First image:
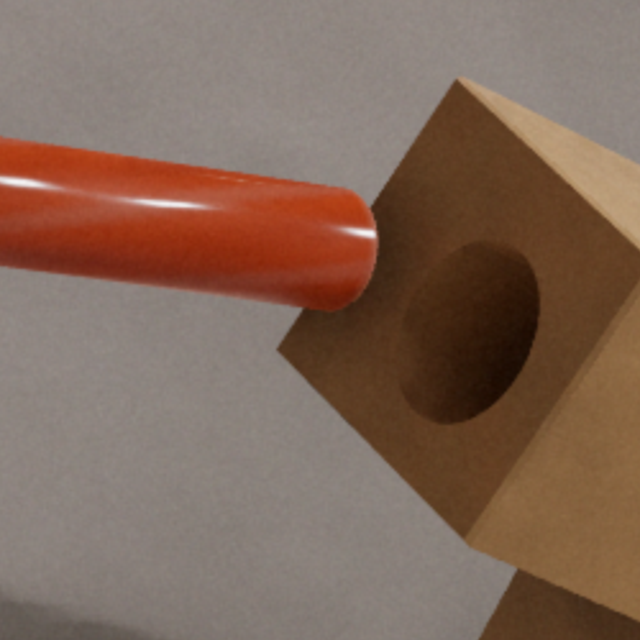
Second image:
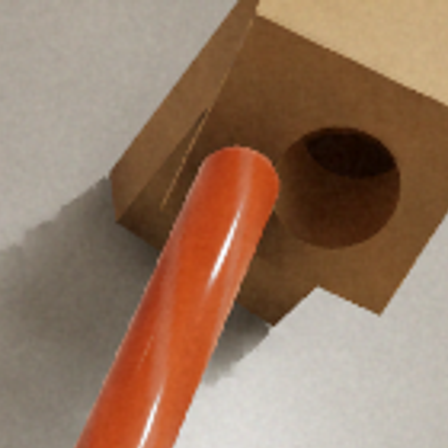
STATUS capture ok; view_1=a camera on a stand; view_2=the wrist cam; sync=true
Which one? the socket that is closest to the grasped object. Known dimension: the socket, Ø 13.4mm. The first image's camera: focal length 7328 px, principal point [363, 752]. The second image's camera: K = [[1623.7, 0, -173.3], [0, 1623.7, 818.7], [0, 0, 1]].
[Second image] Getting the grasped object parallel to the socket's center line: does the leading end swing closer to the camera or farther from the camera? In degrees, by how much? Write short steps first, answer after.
If it were straight, the grasped object would be seen about 27° from end-on
It's seen about 41° from end-on
Its tail end leans 41 - 27 = 14° farther from the camera, so its leading end points closer to the camera
Answer: farther, 14°

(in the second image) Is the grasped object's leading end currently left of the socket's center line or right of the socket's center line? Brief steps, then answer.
Leading end at [239, 179], socket at [334, 189]
Gap along the axis ≈ 5.4 mm
Pushed straight in, it lands at [250, 156]
Its miss has a component of 90.7 px left
Scale that way ≈ 9.44 px/mm
Offset = 90.7 / 9.44 = 9.6 mm
Answer: left

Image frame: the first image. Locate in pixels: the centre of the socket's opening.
[467, 331]

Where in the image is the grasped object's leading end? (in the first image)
[341, 250]

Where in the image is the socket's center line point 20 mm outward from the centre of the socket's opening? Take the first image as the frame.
[266, 238]

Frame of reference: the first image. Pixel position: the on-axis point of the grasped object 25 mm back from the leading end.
[52, 209]

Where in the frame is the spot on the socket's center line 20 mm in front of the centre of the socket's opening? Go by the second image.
[298, 283]

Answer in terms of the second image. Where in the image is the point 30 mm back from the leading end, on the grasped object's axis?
[151, 383]

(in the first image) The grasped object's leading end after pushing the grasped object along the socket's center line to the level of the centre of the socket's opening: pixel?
[393, 274]

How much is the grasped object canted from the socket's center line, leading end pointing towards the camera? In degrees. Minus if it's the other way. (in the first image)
1
